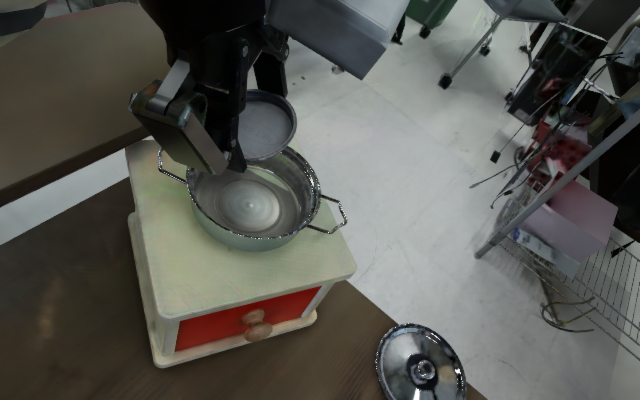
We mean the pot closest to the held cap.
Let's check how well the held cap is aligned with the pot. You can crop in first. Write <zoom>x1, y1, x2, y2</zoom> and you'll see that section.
<zoom>110, 20, 400, 310</zoom>
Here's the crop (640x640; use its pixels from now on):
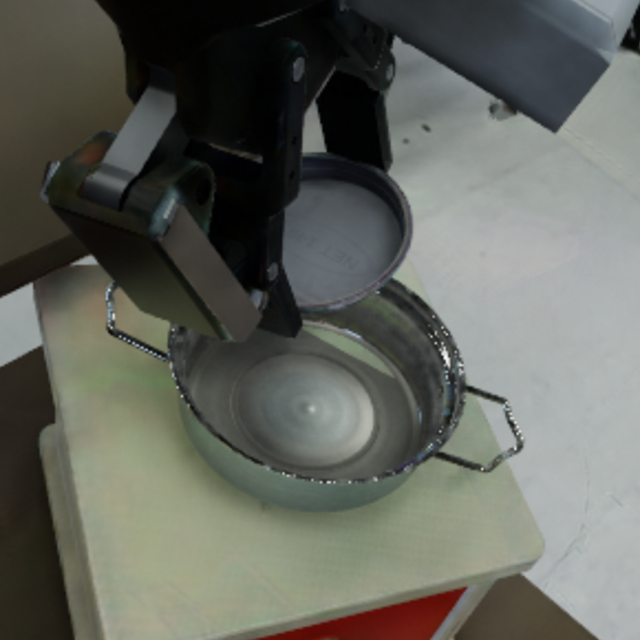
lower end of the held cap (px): (315, 243)
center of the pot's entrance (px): (324, 356)
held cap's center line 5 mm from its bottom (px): (313, 234)
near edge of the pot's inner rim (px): (291, 472)
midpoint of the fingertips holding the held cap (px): (319, 251)
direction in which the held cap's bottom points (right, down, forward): [0.00, 0.50, 0.87]
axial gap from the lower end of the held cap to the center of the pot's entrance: 19.0 mm
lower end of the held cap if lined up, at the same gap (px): (337, 318)
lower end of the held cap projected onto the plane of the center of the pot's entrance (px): (304, 282)
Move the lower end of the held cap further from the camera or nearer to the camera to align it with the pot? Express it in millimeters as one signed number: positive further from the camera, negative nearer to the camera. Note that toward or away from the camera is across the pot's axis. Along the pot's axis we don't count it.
-30.4
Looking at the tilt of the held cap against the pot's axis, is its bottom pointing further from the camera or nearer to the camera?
further
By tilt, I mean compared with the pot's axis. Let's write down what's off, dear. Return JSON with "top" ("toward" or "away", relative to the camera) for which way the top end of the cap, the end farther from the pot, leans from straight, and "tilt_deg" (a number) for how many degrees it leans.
{"top": "toward", "tilt_deg": 12}
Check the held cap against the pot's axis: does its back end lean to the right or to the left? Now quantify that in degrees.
17° left
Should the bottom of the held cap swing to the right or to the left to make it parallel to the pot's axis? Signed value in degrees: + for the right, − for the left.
-17
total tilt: 21°
